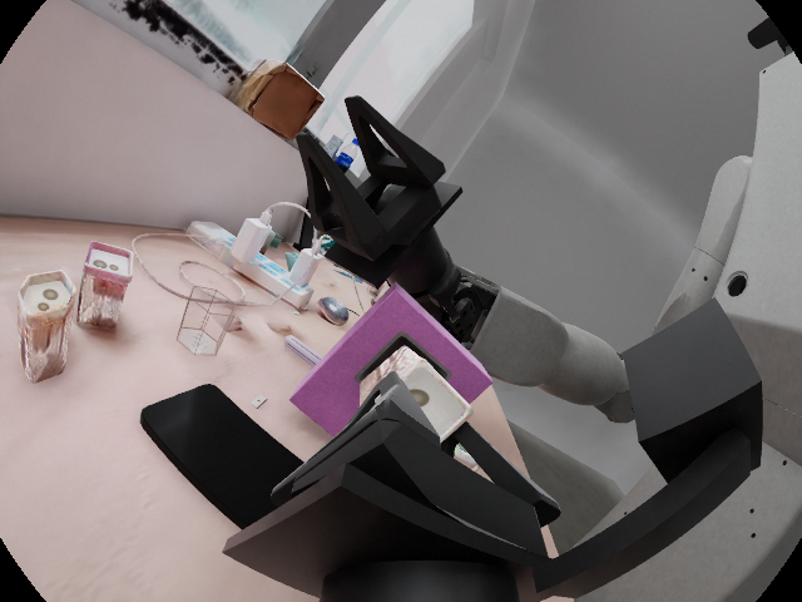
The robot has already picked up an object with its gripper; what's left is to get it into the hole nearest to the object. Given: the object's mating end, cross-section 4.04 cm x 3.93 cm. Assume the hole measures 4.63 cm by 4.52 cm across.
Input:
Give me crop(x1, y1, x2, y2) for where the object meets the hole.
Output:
crop(300, 260, 480, 440)
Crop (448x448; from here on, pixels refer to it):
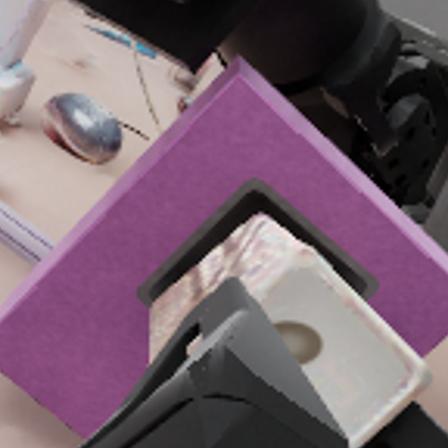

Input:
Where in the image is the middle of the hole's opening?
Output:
(258, 291)

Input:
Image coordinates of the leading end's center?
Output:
(253, 307)

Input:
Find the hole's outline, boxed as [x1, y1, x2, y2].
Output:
[145, 182, 370, 387]

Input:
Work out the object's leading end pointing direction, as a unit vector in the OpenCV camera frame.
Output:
[-0.18, -0.08, 0.98]

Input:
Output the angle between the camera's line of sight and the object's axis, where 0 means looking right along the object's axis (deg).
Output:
22°

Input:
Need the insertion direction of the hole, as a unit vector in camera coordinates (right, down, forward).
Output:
[-0.01, -0.18, 0.98]

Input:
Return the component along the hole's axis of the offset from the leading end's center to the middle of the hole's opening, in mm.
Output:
26 mm

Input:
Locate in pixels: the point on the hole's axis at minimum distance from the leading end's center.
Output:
(260, 333)

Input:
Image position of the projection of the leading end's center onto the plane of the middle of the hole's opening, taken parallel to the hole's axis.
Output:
(251, 267)

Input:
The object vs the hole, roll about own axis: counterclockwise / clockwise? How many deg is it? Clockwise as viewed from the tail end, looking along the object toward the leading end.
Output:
Clockwise, 6°

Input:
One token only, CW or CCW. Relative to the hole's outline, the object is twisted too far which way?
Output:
CW

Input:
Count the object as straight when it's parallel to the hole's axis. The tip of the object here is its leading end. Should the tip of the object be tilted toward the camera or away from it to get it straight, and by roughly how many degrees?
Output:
Toward the camera, 6°

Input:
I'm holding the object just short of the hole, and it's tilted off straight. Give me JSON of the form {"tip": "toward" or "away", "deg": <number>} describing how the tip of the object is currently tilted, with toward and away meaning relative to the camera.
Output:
{"tip": "away", "deg": 6}

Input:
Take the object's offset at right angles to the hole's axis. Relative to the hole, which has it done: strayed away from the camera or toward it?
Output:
toward

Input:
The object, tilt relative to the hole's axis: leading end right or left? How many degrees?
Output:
Left, 10°

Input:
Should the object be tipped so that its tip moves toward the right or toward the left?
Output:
Its tip should move toward the right.
